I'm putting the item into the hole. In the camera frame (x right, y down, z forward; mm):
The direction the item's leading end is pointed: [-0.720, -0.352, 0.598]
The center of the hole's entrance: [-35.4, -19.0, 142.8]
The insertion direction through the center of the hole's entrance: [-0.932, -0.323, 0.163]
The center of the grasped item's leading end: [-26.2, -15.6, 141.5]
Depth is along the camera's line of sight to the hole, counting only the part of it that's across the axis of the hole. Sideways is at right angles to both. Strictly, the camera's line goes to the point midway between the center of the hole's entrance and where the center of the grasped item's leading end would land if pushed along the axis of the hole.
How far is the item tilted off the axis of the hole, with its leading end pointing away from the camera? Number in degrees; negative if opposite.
28

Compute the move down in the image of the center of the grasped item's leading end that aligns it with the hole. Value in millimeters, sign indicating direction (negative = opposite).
0

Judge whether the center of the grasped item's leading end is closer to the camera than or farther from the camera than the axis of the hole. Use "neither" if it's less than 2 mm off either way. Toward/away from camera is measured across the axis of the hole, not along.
neither
